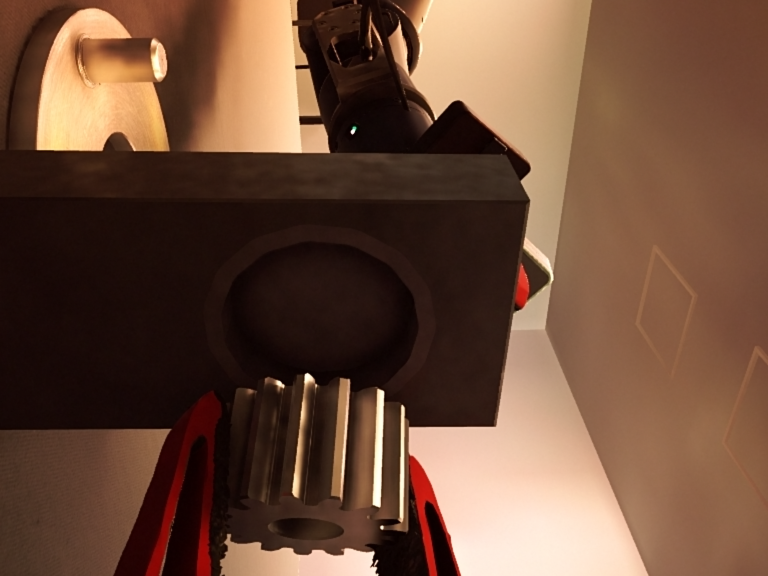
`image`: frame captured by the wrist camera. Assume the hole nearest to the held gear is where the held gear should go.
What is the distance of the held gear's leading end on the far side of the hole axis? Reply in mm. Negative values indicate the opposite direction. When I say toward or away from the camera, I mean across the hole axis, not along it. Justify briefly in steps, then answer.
Leading end at [317, 417], hole at [320, 328]
Gap along the axis ≈ 15.0 mm
Pushed straight in, it lands at [320, 375]
Its miss has a component of 47.2 px away from the camera
Scale that way ≈ 3.28 px/mm
Offset = 47.2 / 3.28 = 14.4 mm
=> 14.4
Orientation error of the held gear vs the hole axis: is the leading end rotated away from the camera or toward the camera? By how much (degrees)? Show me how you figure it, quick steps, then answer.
If it were straight, the held gear would be seen about 43° from end-on
It's seen about 65° from end-on
Its tail end leans 65 - 43 = 22° away from the camera, so its leading end points toward the camera
=> toward, 22°
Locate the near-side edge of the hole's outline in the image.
[327, 241]
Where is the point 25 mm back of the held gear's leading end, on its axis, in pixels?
[306, 528]
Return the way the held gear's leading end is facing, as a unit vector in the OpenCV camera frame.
[0.03, -0.81, 0.59]
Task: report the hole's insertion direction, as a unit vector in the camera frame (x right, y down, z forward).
[-0.03, -0.53, 0.85]
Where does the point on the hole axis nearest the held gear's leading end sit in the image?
[317, 367]
